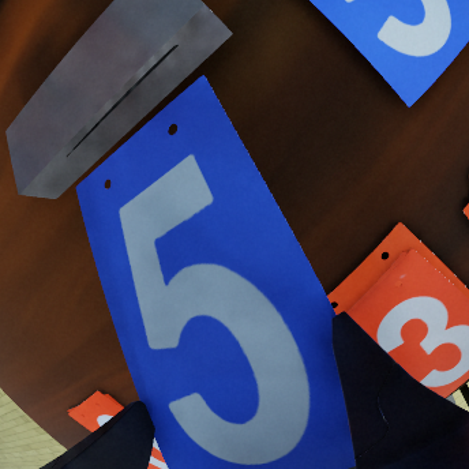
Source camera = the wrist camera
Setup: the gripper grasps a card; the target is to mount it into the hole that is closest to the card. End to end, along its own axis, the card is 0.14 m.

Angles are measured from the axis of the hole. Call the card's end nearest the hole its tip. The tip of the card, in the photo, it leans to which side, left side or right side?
right
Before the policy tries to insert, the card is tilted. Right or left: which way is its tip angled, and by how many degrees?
Right, 3 degrees
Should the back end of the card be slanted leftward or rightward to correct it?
It should be slanted rightward.
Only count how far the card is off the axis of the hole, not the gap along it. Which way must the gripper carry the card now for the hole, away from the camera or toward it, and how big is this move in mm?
Away from the camera, 3.4 mm.
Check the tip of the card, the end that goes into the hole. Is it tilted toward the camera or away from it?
Away from it
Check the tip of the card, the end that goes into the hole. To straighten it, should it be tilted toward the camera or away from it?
Toward the camera
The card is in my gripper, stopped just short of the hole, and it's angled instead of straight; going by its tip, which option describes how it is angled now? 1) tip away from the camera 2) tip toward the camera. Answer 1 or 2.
1
